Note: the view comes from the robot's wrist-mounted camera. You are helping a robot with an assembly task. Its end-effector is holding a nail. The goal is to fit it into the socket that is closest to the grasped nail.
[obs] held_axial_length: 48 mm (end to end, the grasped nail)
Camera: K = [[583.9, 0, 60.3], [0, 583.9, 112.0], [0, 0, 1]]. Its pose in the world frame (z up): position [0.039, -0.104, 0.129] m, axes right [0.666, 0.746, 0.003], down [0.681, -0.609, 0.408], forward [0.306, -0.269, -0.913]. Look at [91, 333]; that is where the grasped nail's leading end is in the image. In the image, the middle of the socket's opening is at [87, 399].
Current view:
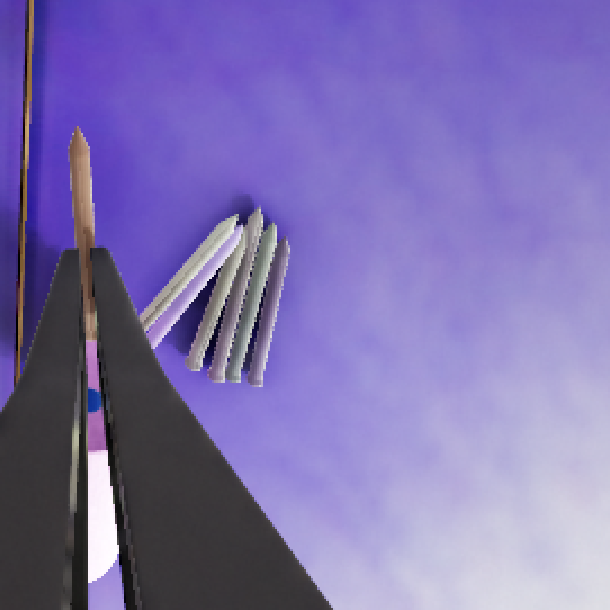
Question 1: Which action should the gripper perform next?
Tilt the nail's rear end 8 degrees to the right, pivoting on its leading end. Move the nail 1 mm to the right and 3 mm nearer to the camera. Then slide it straight in.
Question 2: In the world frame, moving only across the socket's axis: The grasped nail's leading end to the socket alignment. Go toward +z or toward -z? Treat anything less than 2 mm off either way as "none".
+z
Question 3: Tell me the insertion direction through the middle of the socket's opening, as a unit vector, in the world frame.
[0.70, -0.72, 0.00]
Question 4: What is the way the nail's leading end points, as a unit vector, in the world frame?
[0.79, -0.61, 0.01]
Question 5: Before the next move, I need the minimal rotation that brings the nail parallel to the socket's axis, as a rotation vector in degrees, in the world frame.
[0, 0, -9]
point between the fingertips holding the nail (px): [86, 265]
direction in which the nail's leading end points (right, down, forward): [0.08, 0.91, 0.40]
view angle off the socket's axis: 40 degrees
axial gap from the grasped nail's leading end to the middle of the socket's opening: 16 mm
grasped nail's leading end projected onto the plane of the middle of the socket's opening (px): [84, 388]
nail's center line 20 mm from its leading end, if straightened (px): [101, 255]
